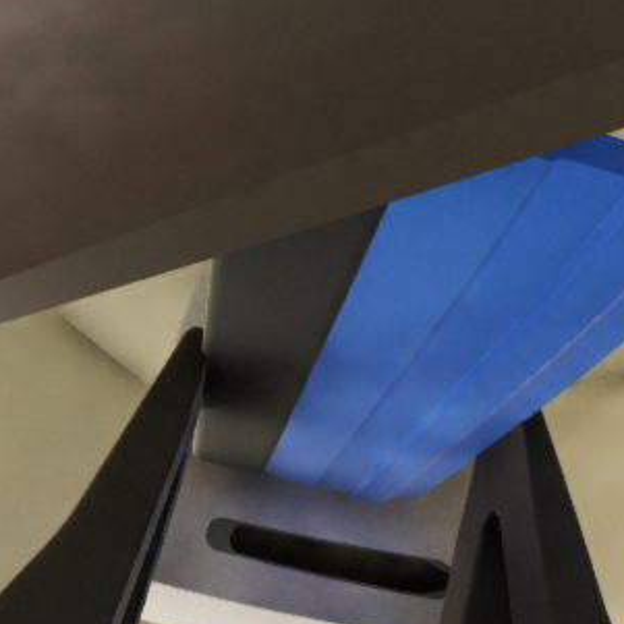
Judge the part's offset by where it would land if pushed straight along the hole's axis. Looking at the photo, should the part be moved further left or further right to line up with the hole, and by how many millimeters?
Further right, 8.3 mm

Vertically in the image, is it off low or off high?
High

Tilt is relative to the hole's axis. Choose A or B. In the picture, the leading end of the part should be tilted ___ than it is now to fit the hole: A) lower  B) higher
A

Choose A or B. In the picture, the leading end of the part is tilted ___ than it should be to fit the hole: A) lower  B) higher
B

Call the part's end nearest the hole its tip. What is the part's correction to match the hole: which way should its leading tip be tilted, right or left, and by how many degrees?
Left, 4.9 degrees

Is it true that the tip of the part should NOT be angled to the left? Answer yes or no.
no
